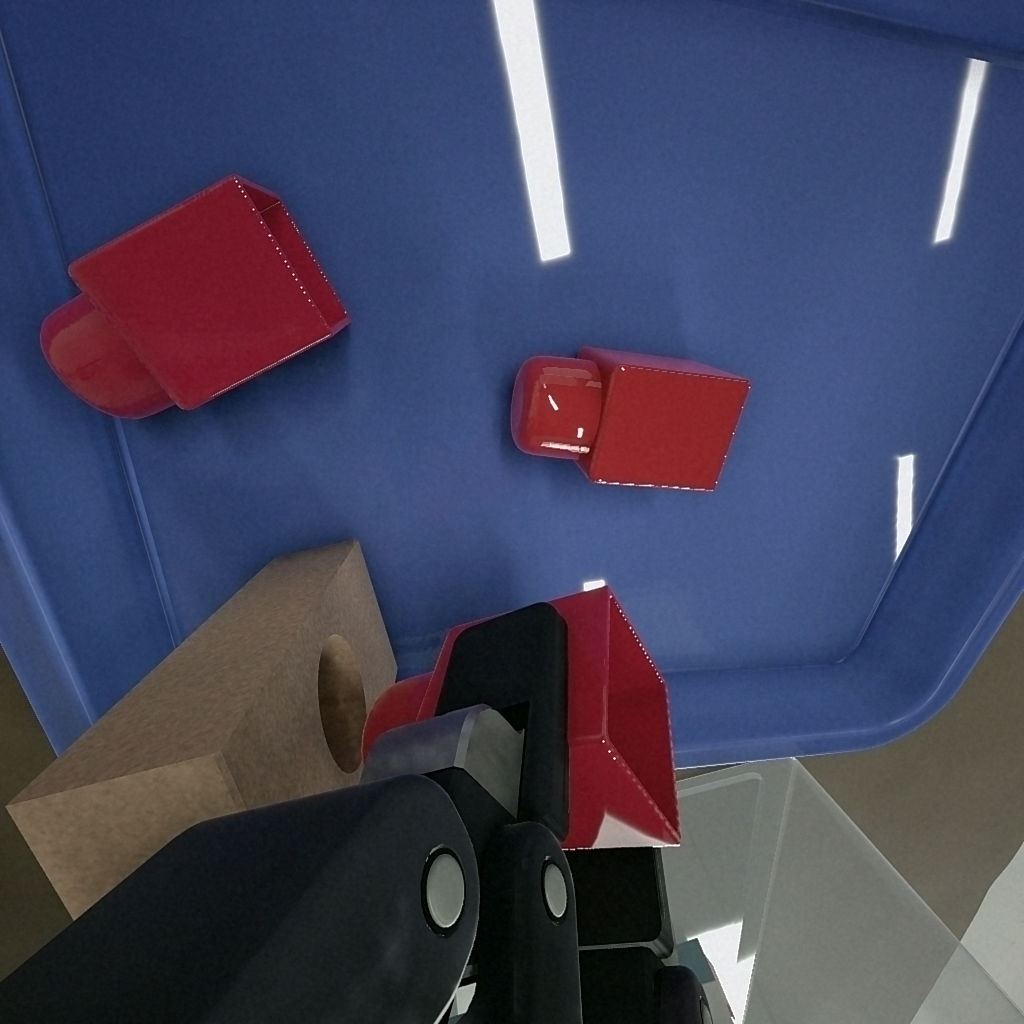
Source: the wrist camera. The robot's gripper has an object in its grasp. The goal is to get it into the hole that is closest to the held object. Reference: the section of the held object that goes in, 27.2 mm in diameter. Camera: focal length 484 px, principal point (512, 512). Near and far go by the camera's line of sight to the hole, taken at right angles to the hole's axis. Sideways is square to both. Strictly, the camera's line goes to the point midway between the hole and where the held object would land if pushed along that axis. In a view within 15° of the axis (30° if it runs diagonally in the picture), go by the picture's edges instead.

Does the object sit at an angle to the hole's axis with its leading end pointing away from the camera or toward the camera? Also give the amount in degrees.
Away, 28.6 deg
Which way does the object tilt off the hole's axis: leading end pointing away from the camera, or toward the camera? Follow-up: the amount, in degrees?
Away, 28.6 deg
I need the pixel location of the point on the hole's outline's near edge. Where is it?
(318, 703)
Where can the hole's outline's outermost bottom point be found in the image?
(353, 772)
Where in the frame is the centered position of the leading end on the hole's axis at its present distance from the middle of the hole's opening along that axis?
(394, 688)
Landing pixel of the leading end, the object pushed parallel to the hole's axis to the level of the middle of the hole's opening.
(342, 759)
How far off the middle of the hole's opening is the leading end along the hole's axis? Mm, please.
12.0 mm
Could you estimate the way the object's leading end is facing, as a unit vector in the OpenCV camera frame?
[-0.85, 0.32, 0.41]
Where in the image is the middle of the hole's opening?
(344, 700)
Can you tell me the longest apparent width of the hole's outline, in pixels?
140 px
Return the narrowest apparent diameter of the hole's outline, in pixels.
46 px
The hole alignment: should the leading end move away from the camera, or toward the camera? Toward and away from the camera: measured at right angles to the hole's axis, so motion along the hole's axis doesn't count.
Away
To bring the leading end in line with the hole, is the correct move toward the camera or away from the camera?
Away
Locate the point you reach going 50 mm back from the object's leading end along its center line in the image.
(605, 711)
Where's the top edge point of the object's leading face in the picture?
(390, 690)
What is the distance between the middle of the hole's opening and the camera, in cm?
13.1 cm
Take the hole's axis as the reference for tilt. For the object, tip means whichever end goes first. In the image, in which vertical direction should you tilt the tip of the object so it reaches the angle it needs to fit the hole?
Down
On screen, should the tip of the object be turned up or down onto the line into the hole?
down
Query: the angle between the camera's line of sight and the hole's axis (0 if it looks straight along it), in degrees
71.2 deg
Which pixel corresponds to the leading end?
(396, 745)
